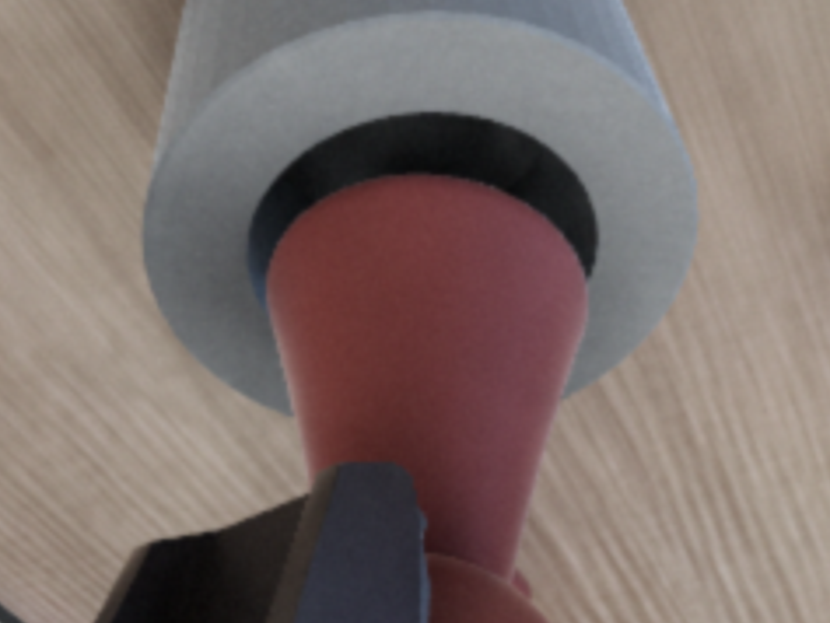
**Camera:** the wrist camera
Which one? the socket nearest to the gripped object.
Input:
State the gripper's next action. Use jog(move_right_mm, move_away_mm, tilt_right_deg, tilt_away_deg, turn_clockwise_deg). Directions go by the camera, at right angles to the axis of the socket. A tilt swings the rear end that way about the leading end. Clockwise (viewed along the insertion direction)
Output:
jog(0.0, -2.4, 8, -1, 0)
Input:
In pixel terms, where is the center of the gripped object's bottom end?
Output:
[426, 288]
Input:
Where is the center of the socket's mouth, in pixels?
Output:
[423, 256]
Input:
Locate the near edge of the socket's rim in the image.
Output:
[408, 113]
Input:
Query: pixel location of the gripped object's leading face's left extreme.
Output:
[273, 290]
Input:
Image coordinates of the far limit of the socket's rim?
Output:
[435, 376]
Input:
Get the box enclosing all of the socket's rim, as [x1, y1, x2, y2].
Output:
[247, 112, 597, 377]
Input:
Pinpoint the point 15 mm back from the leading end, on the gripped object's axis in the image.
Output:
[419, 383]
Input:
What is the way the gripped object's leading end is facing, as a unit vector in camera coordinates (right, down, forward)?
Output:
[0.07, -0.61, 0.79]
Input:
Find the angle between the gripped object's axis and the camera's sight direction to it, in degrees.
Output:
45 degrees
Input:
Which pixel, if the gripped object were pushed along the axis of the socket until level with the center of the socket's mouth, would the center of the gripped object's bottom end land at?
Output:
[424, 271]
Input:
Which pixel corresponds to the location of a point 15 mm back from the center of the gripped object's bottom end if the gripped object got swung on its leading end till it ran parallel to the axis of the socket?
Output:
[436, 380]
